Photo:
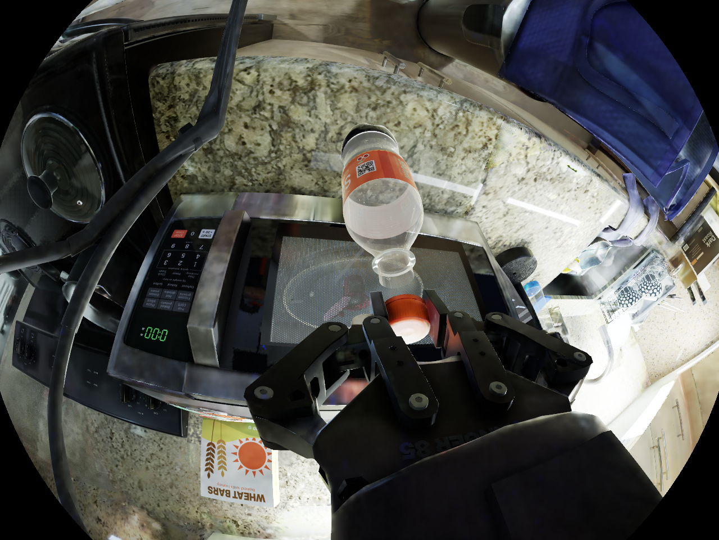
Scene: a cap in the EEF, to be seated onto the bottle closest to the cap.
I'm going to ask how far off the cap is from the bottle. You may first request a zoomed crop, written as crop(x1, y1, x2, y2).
crop(320, 190, 490, 360)
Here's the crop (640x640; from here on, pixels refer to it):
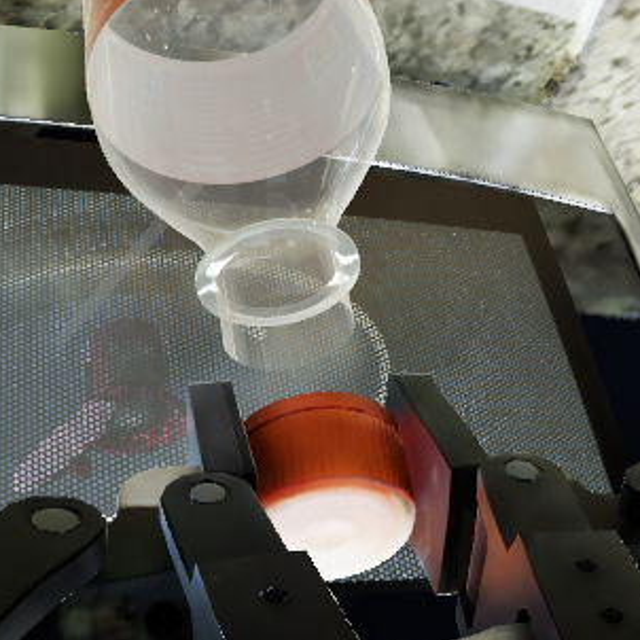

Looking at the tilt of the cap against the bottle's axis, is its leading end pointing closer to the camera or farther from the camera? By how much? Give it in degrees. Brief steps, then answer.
If it were straight, the cap would be seen about 63° from end-on
It's seen about 52° from end-on
Its rear end leans 63 - 52 = 11° closer to the camera, so its leading end points farther from the camera
So: farther, 11°

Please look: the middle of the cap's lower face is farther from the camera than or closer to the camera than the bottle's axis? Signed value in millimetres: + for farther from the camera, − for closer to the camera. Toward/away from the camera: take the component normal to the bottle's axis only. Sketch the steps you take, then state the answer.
Leading end at (313,451), bottle at (278,279)
Gap along the axis ≈ 43.1 mm
Pushed straight on, it lands at (275,250)
Its miss has a component of 29.4 px closer to the camera
Scale that way ≈ 3.16 px/mm
Offset = 29.4 / 3.16 = 9.3 mm
So: -9.3
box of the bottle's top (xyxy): [195, 224, 360, 327]
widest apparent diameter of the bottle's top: 167 px
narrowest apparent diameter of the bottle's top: 100 px
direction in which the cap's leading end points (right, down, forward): [-0.01, -0.67, 0.74]
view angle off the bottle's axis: 53°
